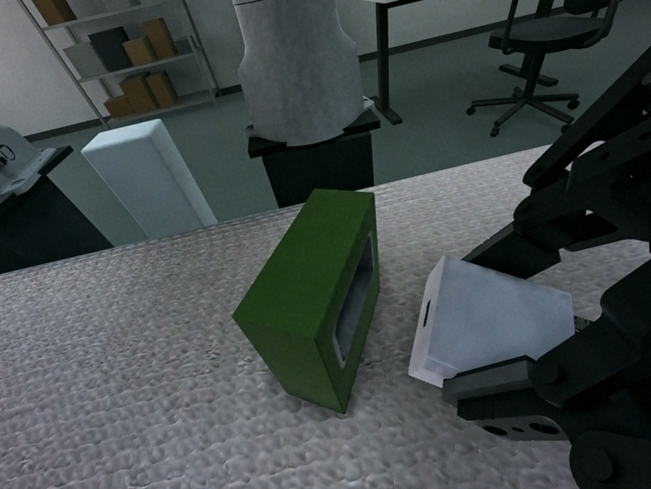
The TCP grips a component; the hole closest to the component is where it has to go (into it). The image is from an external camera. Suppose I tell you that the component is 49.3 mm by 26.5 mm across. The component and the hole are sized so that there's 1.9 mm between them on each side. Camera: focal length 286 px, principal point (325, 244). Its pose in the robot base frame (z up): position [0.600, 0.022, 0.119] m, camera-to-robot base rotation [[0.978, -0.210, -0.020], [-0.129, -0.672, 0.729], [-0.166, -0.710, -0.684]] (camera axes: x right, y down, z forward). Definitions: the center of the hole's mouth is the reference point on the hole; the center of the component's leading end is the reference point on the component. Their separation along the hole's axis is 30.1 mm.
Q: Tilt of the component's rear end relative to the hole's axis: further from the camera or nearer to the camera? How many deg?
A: 12° further
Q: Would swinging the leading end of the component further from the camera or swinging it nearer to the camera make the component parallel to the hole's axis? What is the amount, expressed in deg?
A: 12° further
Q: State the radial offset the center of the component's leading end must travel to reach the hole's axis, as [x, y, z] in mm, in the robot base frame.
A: [-0.3, -0.6, 4.1]
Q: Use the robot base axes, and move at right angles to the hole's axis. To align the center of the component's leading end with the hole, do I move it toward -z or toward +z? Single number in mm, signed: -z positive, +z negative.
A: -4
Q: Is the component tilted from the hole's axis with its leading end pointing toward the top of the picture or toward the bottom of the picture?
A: Up
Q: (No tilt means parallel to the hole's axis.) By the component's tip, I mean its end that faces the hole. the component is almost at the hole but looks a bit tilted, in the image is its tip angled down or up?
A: its tip is angled up.
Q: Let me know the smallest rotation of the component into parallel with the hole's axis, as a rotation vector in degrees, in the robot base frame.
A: [-7, -12, 0]
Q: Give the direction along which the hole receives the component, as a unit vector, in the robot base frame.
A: [-0.88, 0.47, 0.00]
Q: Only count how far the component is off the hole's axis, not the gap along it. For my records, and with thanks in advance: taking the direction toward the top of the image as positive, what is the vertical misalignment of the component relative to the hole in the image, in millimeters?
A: -2 mm
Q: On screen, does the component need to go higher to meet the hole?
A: Yes
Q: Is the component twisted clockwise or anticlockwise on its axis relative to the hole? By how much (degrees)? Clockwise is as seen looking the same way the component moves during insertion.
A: 10° anticlockwise
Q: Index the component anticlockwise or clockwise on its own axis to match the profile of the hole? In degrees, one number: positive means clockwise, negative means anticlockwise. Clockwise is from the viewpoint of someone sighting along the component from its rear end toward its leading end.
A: 10
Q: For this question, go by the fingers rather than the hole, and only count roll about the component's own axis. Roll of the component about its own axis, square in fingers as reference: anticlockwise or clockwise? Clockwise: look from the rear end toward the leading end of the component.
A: Anticlockwise
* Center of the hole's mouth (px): (357, 295)
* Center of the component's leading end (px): (426, 313)
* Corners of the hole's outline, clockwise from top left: (370, 231), (373, 272), (343, 365), (333, 329)
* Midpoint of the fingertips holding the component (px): (472, 330)
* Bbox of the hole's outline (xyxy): [333, 231, 373, 365]
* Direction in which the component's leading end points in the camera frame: [-0.94, -0.30, 0.19]
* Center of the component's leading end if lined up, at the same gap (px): (427, 309)
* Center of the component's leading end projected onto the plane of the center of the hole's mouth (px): (358, 299)
